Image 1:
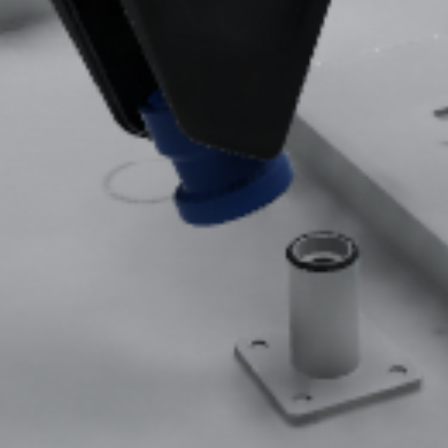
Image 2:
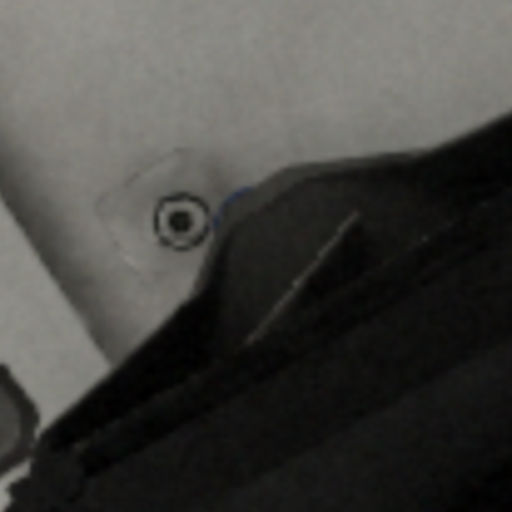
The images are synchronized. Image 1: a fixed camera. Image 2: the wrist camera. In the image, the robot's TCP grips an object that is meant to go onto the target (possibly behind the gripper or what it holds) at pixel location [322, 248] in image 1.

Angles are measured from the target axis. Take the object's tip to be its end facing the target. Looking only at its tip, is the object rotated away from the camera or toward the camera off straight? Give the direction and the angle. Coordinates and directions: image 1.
Toward the camera, 8°

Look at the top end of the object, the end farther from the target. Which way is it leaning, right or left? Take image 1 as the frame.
Left

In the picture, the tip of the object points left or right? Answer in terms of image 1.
right

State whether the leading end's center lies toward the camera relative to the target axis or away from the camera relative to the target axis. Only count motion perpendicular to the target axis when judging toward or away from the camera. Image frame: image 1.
away

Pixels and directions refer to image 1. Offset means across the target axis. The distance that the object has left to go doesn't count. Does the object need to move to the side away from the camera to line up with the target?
No
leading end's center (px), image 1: (238, 198)
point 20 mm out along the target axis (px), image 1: (317, 91)
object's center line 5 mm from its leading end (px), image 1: (222, 160)
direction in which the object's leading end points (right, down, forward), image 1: [0.39, 0.87, 0.29]
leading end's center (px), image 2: (254, 233)
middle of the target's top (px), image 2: (182, 221)
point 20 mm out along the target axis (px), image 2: (200, 222)
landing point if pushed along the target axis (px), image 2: (248, 233)
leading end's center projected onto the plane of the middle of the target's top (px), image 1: (241, 238)
